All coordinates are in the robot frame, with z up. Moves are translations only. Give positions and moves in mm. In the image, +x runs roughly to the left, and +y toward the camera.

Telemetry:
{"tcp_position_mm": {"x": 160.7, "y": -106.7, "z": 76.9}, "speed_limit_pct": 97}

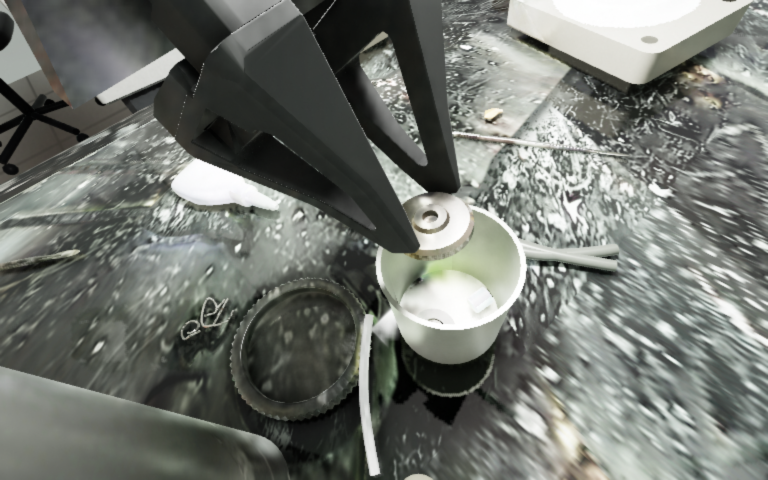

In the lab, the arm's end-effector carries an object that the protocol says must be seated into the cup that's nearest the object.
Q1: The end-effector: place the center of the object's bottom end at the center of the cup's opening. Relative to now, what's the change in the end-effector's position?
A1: {"x": -6.3, "y": 3.2, "z": -16.1}
